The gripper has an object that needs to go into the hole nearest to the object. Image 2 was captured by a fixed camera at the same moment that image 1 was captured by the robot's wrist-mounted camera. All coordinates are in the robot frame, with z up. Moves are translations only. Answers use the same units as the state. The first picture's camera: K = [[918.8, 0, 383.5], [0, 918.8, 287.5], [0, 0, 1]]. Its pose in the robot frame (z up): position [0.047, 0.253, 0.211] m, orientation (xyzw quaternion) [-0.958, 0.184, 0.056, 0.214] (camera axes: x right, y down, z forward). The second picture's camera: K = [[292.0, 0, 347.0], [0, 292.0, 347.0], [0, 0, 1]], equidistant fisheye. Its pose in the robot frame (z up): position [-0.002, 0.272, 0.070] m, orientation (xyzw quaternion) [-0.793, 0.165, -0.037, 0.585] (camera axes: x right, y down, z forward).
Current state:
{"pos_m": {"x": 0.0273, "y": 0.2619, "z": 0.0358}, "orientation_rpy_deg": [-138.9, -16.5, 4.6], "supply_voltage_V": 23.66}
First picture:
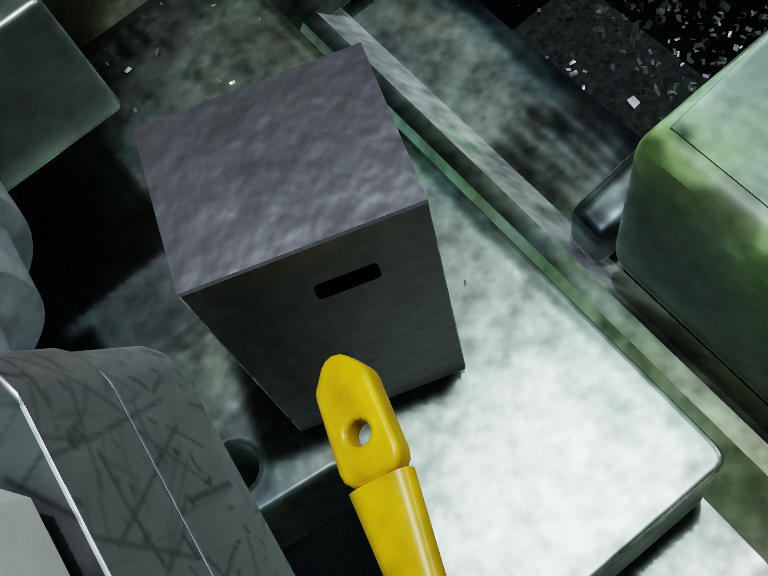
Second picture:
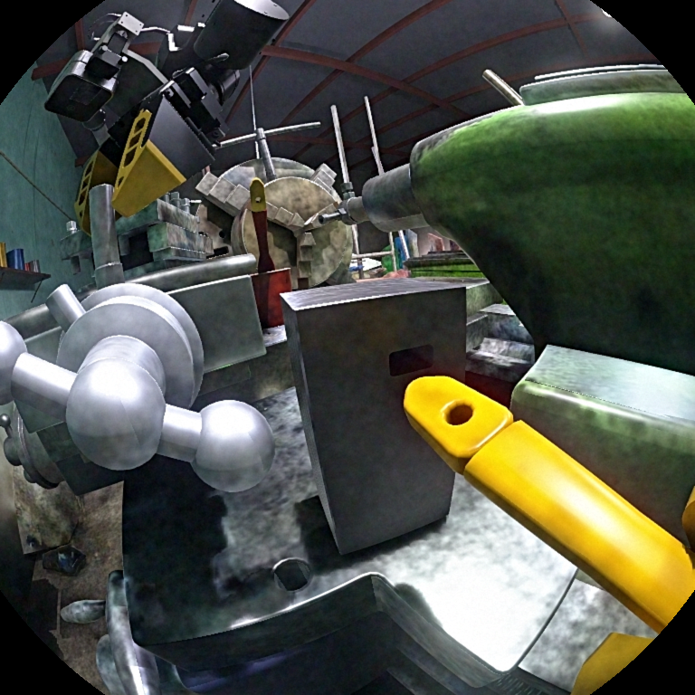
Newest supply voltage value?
23.66 V
